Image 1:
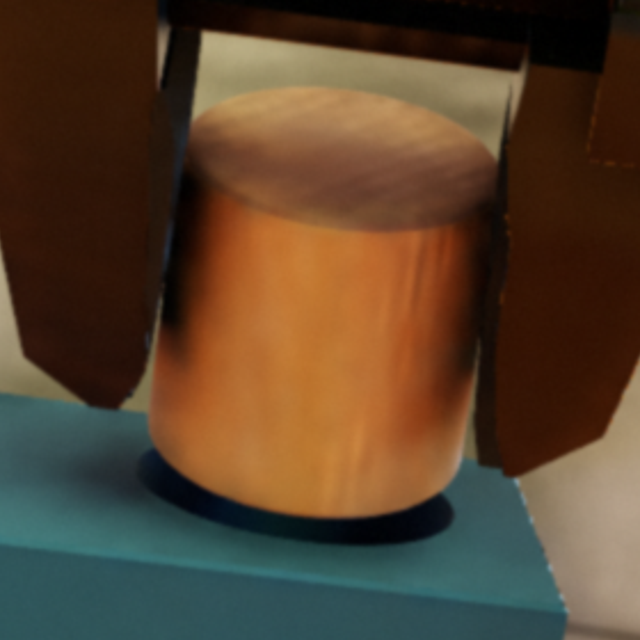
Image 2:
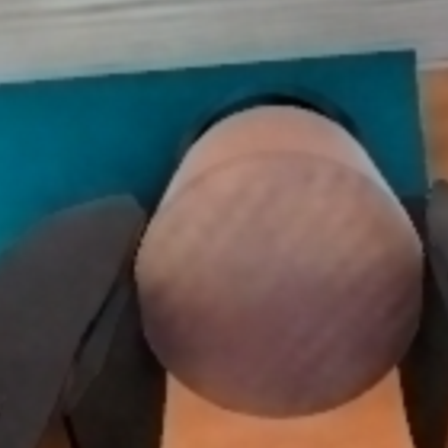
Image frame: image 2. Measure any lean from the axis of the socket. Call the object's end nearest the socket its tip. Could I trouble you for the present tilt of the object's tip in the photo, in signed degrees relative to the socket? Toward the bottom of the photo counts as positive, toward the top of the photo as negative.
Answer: -11.9°
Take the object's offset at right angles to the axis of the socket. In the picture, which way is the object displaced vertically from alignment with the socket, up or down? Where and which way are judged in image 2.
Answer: Down
